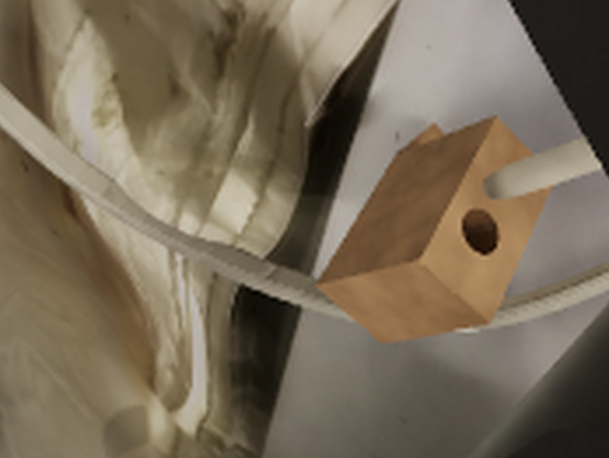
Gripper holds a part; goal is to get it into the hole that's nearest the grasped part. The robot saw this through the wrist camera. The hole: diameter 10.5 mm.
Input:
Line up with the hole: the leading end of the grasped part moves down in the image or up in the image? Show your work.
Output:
Leading end at (487, 189), hole at (480, 231)
Gap along the axis ≈ 0.9 mm
Pushed straight in, it lands at (484, 190)
Its miss has a component of 38.1 px up in the image
Scale that way ≈ 4.6 px/mm
Offset = 38.1 / 4.6 = 8.3 mm
Answer: Down
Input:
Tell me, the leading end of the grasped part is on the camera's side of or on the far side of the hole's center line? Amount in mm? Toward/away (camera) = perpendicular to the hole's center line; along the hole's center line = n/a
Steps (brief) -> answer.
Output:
Leading end at (487, 189), hole at (480, 231)
Gap along the axis ≈ 0.9 mm
Pushed straight in, it lands at (484, 190)
Its miss has a component of 17.6 px away from the camera
Scale that way ≈ 3.29 px/mm
Offset = 17.6 / 3.29 = 5.3 mm
Answer: 5.3 mm to the far side
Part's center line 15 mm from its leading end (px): (539, 171)
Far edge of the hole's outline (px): (497, 225)
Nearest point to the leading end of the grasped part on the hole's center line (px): (483, 230)
